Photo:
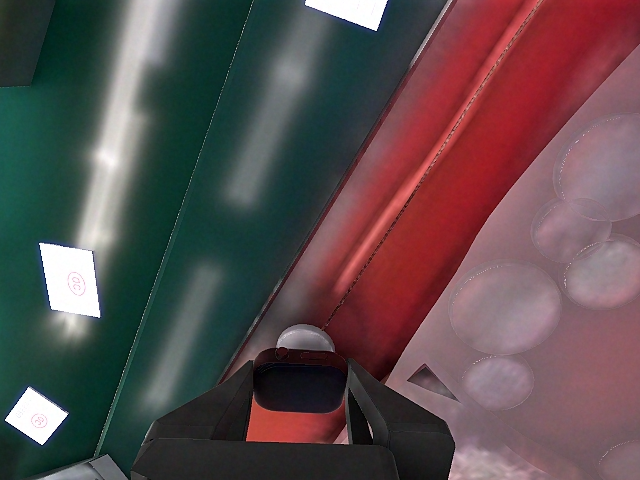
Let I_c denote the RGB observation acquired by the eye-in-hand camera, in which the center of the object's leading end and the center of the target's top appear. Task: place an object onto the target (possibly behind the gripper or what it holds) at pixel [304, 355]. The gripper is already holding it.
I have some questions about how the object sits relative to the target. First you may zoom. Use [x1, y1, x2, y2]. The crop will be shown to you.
[230, 290, 360, 420]
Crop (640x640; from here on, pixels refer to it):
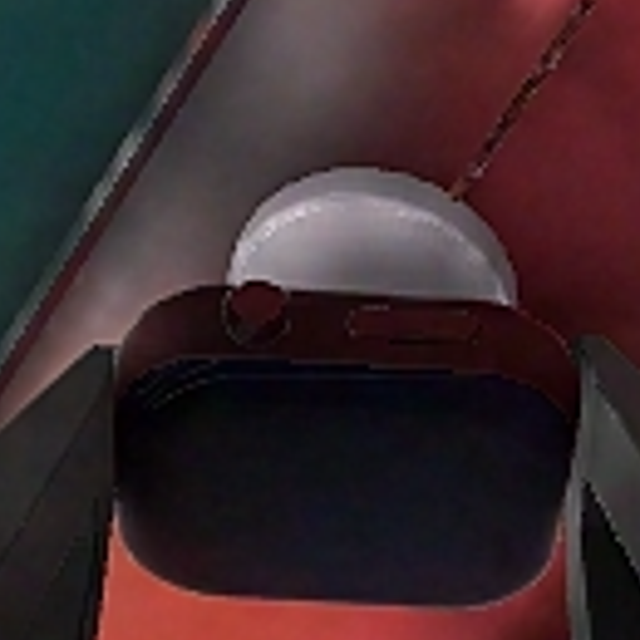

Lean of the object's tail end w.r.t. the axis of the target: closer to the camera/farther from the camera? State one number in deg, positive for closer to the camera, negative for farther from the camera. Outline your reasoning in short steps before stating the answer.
If it were straight, the object would be seen about 41° from end-on
It's seen about 54° from end-on
Its tail end leans 54 - 41 = 13° farther from the camera, so its leading end points closer to the camera
Final answer: -13

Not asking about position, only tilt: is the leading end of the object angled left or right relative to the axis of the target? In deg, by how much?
9° left

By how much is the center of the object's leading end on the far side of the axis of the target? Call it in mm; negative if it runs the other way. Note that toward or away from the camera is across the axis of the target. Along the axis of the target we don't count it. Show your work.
Leading end at (346, 397), target at (365, 322)
Gap along the axis ≈ 9.4 mm
Pushed straight on, it lands at (363, 335)
Its miss has a component of 13.5 px farther from the camera
Scale that way ≈ 7.9 px/mm
Offset = 13.5 / 7.9 = 1.7 mm
Final answer: 1.7
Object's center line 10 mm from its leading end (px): (340, 488)
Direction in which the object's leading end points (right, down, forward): [0.02, -0.60, 0.80]
